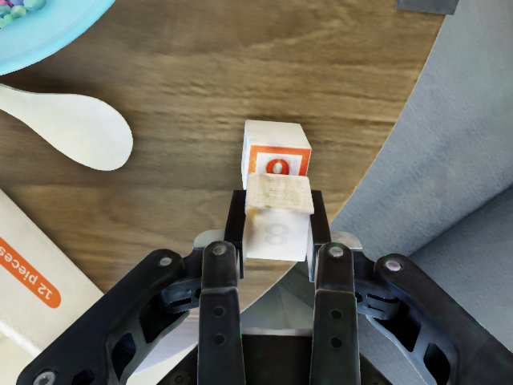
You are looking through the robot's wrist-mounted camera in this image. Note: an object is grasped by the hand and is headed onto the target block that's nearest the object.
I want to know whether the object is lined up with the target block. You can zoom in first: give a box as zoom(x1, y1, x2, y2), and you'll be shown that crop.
zoom(190, 110, 370, 290)
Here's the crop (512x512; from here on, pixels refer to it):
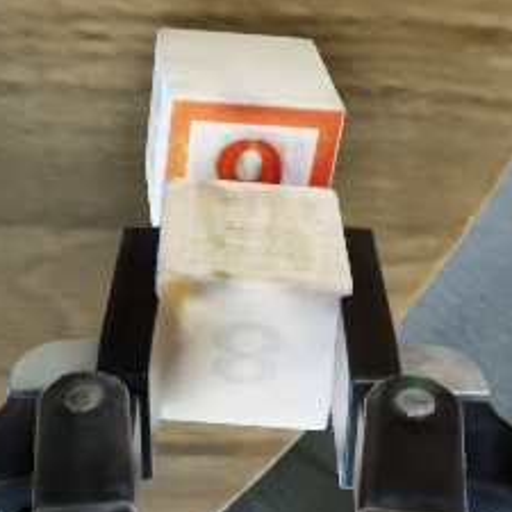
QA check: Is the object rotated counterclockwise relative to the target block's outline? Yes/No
Yes
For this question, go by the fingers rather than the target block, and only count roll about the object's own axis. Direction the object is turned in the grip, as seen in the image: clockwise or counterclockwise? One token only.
clockwise
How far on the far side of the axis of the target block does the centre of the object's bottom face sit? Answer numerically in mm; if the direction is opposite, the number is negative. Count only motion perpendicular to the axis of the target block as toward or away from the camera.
12
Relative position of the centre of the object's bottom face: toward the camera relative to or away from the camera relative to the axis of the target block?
Away
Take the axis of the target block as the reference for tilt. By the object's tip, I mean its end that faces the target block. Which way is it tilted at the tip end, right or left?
right
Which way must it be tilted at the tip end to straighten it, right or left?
left
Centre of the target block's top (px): (247, 181)
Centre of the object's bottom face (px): (243, 250)
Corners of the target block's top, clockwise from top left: (168, 96), (348, 107), (317, 258), (152, 250)
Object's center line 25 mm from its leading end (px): (244, 342)
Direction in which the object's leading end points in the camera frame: [0.03, -0.55, 0.83]
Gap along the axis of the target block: 3 mm
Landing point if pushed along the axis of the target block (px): (241, 240)
